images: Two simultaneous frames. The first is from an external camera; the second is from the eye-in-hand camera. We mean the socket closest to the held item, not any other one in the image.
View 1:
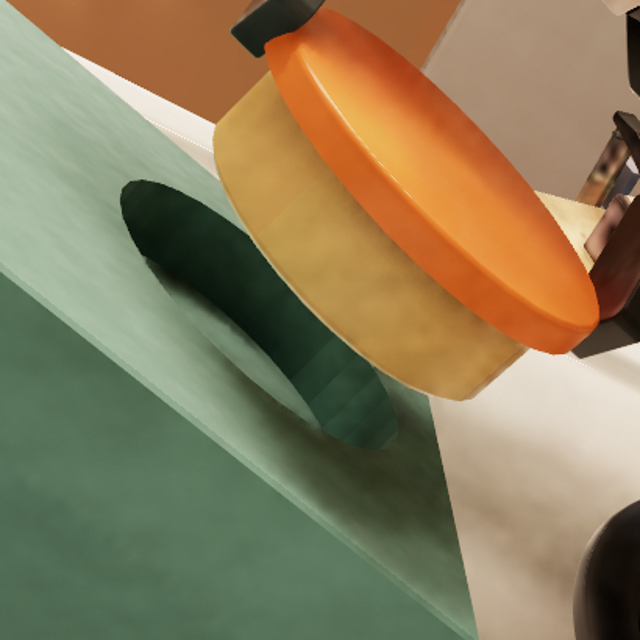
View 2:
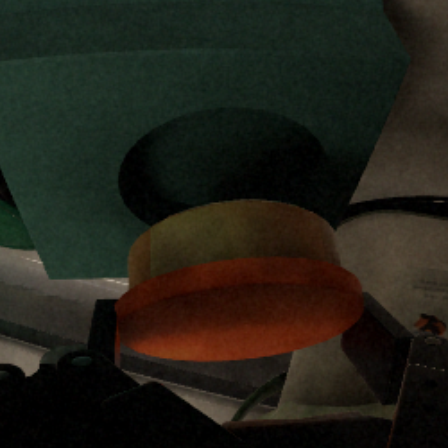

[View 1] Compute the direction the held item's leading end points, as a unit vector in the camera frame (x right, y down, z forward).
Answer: [-0.68, 0.65, 0.34]
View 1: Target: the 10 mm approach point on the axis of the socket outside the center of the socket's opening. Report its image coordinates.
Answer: (297, 274)
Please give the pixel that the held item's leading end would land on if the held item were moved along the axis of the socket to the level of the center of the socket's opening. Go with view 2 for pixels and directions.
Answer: (227, 201)
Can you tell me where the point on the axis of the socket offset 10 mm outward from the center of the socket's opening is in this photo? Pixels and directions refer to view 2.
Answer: (227, 208)
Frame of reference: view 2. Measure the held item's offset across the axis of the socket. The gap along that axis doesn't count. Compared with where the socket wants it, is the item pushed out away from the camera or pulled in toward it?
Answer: Pushed out
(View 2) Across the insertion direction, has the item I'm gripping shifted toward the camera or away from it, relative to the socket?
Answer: It has shifted away from the camera.
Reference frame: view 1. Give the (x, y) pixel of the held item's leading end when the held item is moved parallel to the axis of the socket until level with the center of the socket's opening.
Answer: (270, 337)
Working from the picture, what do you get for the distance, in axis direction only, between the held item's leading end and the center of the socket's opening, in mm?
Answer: 20
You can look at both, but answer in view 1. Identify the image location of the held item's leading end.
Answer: (343, 261)
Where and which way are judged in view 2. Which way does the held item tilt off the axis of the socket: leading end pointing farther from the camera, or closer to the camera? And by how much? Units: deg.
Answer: 5° closer
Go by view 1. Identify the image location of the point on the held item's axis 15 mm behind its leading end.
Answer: (401, 207)
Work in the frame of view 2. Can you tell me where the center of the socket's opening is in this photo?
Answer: (224, 184)
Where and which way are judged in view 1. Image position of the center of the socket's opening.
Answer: (262, 311)
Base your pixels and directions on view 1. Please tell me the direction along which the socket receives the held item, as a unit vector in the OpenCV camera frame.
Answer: [-0.67, 0.69, 0.27]
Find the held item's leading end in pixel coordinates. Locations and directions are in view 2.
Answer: (232, 251)
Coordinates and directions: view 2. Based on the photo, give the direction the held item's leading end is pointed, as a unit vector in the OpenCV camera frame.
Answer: [-0.01, -0.90, 0.43]
